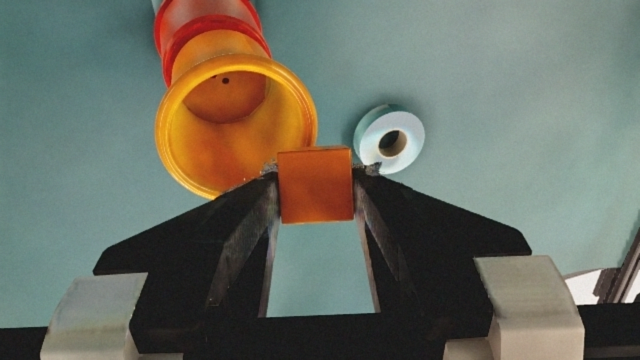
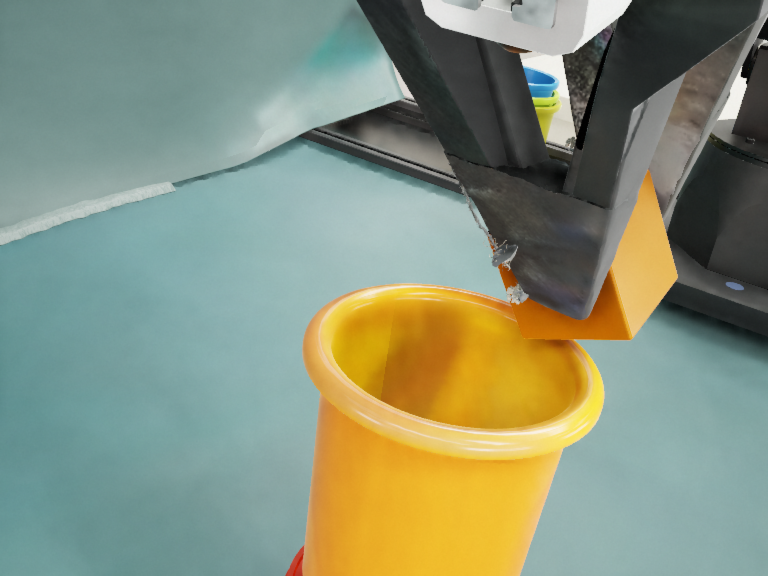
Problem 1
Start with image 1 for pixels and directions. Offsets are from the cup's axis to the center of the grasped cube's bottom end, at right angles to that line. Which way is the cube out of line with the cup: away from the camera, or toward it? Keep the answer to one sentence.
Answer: It is out of line away from the camera.
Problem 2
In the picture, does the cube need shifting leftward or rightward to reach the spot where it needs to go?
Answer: It needs shifting leftward.
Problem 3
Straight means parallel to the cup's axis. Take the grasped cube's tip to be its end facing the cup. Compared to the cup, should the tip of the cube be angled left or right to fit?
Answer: Left.
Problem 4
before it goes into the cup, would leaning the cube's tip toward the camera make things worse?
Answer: no
